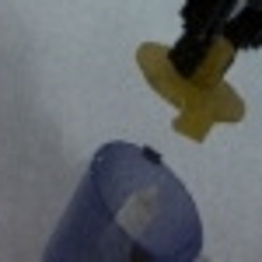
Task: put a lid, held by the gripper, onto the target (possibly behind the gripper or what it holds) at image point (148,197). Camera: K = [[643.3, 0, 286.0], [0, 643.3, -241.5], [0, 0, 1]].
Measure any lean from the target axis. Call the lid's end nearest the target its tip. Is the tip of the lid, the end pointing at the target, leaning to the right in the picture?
Yes
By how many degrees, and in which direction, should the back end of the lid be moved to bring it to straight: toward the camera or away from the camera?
4°, toward the camera
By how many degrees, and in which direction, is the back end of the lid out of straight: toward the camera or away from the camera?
4°, away from the camera
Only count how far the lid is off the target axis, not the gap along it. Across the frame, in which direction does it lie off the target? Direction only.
left
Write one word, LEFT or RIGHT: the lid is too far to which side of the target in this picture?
LEFT
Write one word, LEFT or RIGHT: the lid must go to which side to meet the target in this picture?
RIGHT
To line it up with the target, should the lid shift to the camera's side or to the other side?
the camera's side
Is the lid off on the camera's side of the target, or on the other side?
the other side
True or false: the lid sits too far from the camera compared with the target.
True
